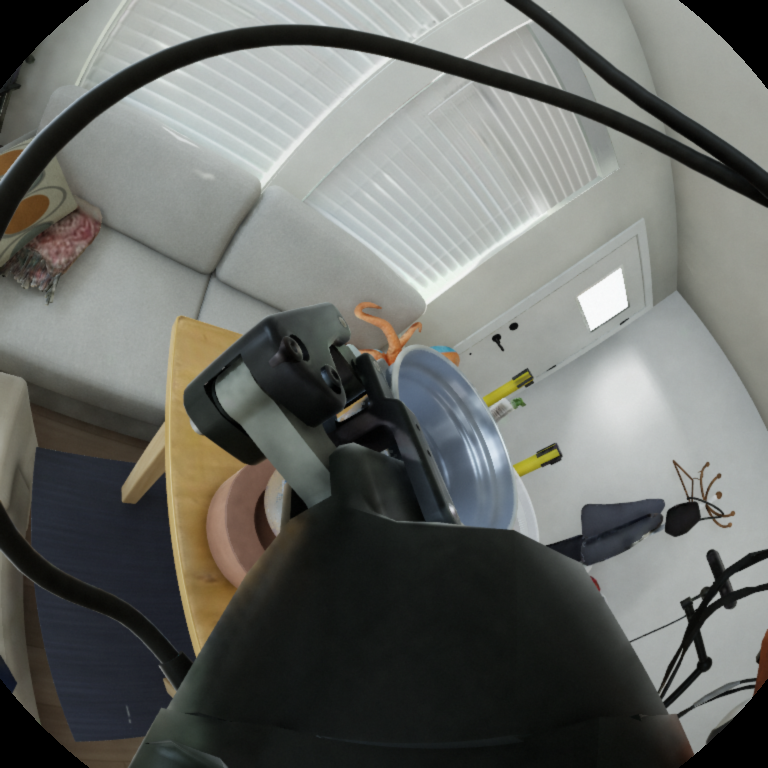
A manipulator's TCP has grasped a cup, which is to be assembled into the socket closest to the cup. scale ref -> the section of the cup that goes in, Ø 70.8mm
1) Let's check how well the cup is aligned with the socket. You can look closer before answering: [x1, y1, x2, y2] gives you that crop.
[120, 260, 550, 690]
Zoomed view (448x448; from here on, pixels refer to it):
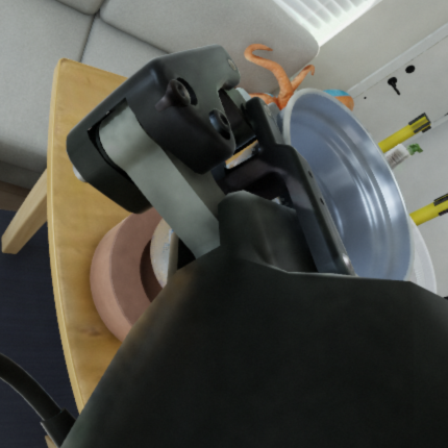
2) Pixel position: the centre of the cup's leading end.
(194, 259)
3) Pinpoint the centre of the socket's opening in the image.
(184, 275)
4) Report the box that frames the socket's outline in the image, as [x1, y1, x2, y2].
[139, 229, 223, 324]
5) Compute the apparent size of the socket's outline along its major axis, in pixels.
99 px
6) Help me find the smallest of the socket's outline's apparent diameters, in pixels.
79 px
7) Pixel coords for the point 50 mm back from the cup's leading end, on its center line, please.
(247, 238)
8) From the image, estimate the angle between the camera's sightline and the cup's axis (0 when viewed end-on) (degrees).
38°
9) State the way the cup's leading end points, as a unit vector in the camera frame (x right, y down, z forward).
[-0.72, 0.48, 0.51]
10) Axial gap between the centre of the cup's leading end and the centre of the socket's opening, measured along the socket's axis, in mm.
30.6 mm
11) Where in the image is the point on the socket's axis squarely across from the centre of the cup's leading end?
(210, 266)
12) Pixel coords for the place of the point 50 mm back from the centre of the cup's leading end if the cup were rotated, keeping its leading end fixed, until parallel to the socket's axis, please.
(247, 235)
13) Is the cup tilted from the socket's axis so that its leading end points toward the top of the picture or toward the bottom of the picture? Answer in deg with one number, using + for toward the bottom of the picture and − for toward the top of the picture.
-1
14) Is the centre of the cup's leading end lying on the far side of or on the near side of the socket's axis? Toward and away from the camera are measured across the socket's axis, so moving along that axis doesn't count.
near side
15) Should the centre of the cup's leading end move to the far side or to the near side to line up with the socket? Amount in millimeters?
far side, 9.6 mm
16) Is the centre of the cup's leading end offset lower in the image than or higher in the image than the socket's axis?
higher
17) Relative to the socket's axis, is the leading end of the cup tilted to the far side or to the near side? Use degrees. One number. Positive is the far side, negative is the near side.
1
